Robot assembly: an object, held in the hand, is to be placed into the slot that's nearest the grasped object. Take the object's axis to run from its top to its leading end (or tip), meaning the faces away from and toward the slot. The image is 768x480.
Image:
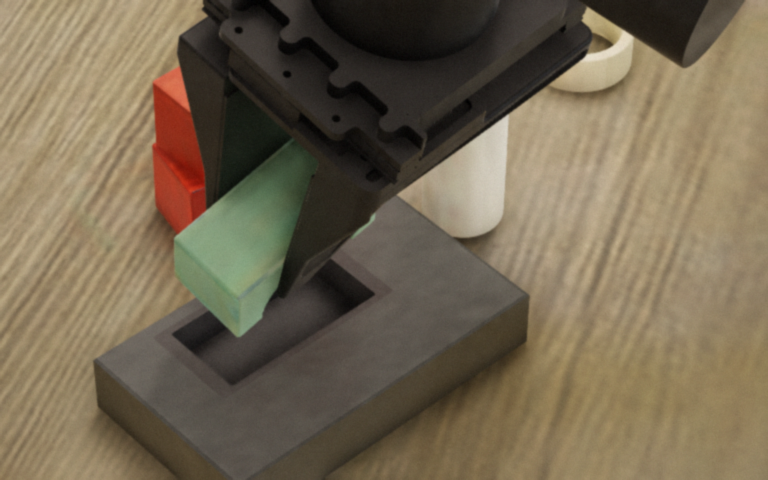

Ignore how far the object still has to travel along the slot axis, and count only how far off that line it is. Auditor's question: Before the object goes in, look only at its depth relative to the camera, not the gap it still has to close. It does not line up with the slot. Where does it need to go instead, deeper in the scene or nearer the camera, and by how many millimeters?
Nearer the camera, 1.1 mm
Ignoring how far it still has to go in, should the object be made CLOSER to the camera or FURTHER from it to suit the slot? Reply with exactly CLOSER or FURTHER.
CLOSER
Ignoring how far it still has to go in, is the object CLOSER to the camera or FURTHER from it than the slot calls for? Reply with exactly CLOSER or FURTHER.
FURTHER
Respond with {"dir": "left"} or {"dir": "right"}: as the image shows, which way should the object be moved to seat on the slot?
{"dir": "left"}
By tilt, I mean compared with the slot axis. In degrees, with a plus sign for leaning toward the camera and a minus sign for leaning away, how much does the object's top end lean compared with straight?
+21°
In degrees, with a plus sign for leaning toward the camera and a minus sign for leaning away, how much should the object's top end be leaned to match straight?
-21°
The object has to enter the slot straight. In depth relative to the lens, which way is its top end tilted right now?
Toward the lens
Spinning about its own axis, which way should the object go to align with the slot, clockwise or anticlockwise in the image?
It should go clockwise.
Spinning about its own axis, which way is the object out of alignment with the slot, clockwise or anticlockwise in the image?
It's out anticlockwise.
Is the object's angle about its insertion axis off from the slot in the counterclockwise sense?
Yes.
